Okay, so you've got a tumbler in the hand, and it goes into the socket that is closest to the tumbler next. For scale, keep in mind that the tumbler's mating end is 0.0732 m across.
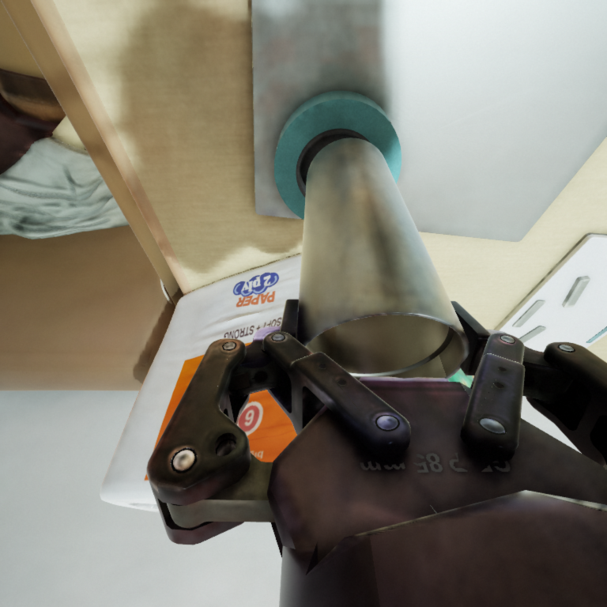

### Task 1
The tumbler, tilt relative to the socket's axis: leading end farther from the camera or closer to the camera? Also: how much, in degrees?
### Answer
0 degrees
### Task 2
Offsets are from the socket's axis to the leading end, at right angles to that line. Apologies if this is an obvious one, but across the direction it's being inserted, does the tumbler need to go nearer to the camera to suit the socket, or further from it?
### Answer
further
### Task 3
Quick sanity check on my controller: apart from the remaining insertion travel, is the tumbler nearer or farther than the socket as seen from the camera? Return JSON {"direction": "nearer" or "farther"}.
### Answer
{"direction": "nearer"}
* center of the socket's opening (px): [336, 173]
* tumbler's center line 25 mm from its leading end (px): [348, 194]
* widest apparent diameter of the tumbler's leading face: 83 px
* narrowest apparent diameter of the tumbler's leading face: 75 px
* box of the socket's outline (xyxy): [299, 132, 374, 207]
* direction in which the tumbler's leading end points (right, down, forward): [0.02, -0.75, 0.66]
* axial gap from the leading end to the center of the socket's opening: 29 mm
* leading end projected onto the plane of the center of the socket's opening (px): [344, 166]
